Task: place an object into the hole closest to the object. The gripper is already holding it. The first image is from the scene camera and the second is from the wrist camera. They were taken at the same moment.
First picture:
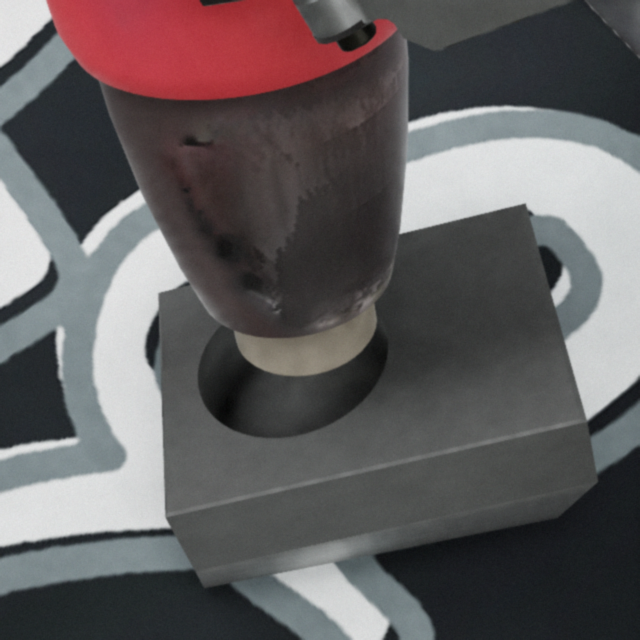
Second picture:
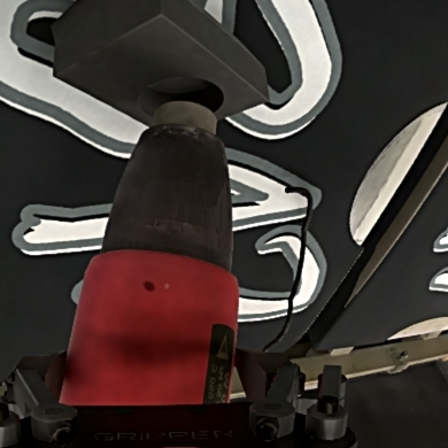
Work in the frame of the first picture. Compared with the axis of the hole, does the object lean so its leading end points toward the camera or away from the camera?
toward
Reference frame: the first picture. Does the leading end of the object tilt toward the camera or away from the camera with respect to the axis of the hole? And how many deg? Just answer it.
6° toward
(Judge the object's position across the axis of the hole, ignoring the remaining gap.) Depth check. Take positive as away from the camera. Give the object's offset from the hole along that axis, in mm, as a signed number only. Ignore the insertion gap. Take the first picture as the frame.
-8.3
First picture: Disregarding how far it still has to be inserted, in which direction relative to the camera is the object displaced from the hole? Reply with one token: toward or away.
toward
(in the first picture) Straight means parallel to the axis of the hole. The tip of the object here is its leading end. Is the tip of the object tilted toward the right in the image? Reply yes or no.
no
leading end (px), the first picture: [306, 330]
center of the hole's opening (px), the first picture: [291, 358]
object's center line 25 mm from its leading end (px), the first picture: [289, 242]
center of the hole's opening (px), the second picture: [181, 100]
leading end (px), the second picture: [185, 116]
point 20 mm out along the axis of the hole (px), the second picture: [183, 132]
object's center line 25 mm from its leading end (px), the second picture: [179, 160]
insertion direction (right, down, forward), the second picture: [-0.01, -0.96, 0.28]
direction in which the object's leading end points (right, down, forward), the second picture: [0.16, -0.95, 0.27]
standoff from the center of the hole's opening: 15.9 mm
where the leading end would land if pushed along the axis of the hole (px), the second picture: [184, 90]
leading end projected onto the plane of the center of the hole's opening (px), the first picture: [323, 374]
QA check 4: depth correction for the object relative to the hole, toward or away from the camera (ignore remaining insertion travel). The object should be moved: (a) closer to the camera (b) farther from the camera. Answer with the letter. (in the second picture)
b
